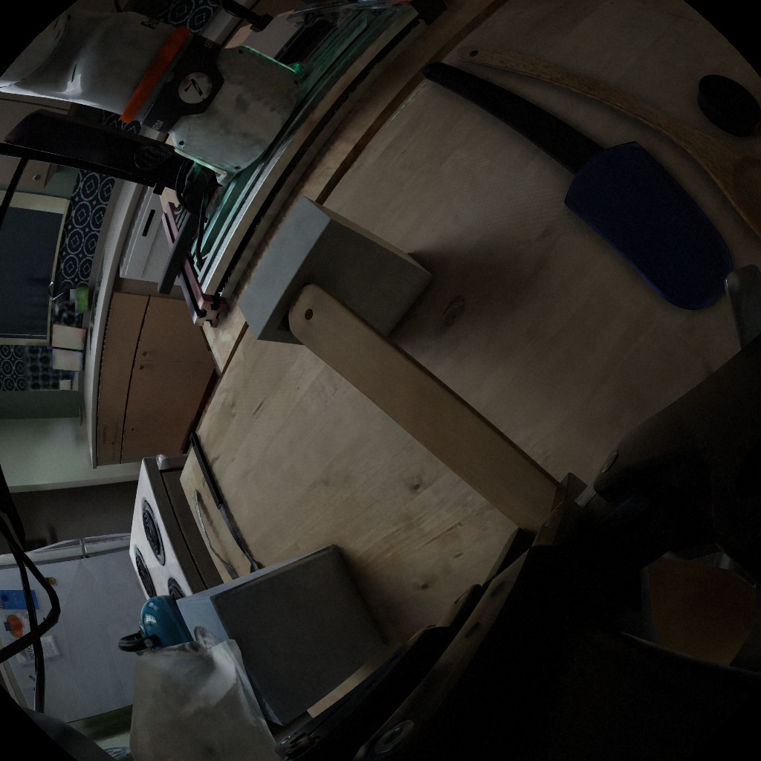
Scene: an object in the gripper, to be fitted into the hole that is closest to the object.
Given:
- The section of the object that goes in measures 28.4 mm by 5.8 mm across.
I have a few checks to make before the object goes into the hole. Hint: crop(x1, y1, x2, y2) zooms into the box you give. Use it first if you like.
crop(220, 170, 460, 410)
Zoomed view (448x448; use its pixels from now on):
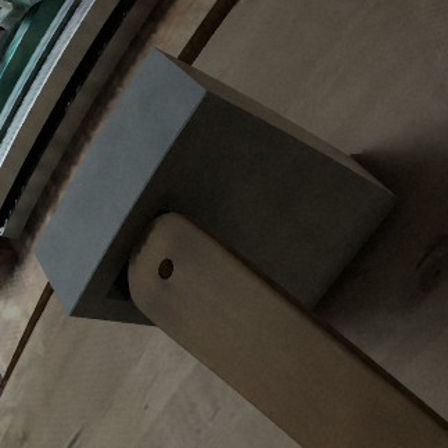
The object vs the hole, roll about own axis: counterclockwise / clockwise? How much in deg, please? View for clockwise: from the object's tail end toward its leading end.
Counterclockwise, 1°
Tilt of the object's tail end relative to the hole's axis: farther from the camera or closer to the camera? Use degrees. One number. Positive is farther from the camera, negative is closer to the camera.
-3
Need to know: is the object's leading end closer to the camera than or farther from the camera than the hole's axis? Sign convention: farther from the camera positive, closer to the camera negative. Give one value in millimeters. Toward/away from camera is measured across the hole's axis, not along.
-5.0
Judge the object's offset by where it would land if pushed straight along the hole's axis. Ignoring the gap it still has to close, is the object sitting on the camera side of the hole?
Yes
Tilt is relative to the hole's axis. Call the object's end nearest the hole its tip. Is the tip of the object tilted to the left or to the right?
The tip is tilted to the left.
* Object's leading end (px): (142, 244)
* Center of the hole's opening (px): (142, 257)
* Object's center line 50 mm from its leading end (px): (258, 341)
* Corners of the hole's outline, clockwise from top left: (158, 208), (182, 215), (128, 301), (103, 298)
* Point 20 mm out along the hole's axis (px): (174, 301)
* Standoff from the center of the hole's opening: 0.8 mm
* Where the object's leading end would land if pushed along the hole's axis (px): (141, 243)
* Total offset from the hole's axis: 5.4 mm
